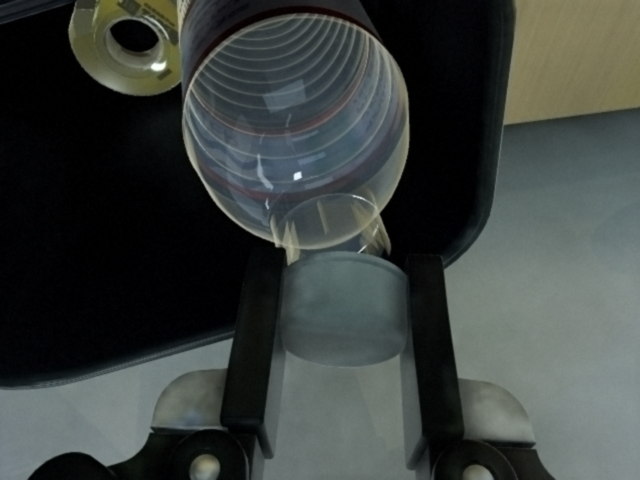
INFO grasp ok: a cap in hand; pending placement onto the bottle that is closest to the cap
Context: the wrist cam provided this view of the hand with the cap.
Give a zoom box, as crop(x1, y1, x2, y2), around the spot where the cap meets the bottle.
crop(190, 180, 420, 410)
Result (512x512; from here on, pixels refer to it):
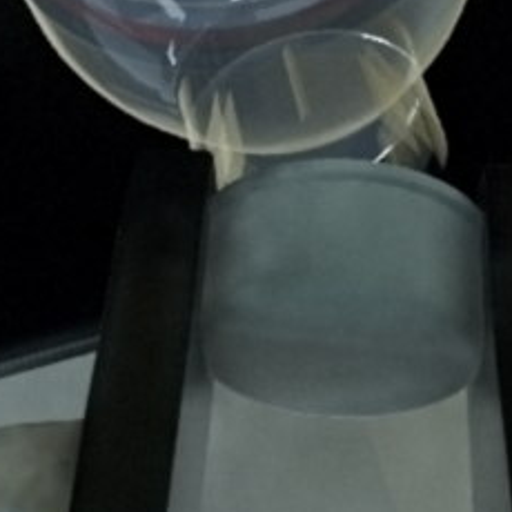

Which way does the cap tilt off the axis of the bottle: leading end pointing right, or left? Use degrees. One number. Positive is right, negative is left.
15.1

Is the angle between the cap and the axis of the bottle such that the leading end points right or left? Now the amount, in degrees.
Right, 15.1°

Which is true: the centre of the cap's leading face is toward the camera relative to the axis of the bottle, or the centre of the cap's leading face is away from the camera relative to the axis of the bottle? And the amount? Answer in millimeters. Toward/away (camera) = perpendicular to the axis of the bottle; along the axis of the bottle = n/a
Away, 1.9 mm

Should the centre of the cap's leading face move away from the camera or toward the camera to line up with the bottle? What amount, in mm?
Toward, 1.9 mm

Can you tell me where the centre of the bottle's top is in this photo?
(326, 181)

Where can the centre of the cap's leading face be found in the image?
(342, 246)

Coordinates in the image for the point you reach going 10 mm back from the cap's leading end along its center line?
(338, 338)

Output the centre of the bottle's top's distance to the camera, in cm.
10.9 cm

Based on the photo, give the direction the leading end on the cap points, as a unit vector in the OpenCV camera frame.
[0.06, -0.79, 0.61]

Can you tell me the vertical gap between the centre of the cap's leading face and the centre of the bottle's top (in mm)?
6.6 mm

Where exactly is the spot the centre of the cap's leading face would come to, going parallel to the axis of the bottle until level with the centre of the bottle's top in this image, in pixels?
(326, 192)

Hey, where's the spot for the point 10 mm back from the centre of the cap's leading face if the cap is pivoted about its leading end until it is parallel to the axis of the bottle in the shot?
(367, 335)
